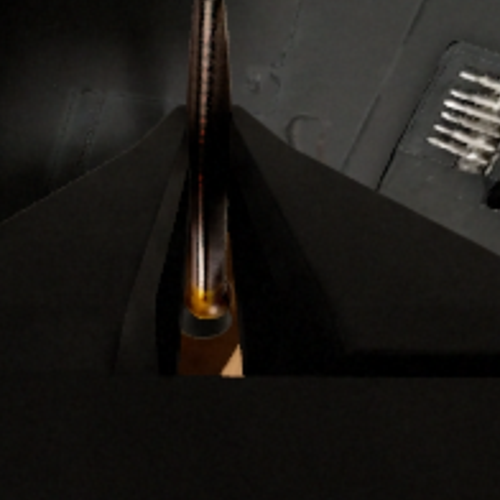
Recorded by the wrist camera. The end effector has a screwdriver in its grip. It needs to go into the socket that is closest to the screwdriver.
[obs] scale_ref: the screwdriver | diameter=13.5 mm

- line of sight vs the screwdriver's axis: 36°
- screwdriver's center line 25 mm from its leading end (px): [208, 238]
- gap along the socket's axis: 4.8 mm
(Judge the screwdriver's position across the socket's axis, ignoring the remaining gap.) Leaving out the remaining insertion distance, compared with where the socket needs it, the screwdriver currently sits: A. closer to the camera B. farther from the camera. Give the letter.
B
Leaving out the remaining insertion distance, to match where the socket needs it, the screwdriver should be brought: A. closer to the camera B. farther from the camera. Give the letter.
A
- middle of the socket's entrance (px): [203, 318]
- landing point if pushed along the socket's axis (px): [208, 315]
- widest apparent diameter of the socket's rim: 52 px
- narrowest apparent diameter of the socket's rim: 34 px
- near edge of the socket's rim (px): [203, 337]
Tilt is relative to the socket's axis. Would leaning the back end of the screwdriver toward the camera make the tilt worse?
Yes
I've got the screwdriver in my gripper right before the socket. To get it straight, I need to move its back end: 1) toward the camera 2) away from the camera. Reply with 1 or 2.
2
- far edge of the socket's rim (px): [203, 302]
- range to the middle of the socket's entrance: 14.8 cm
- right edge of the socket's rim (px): [229, 318]
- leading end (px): [208, 300]
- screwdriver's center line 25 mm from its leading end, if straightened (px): [207, 218]
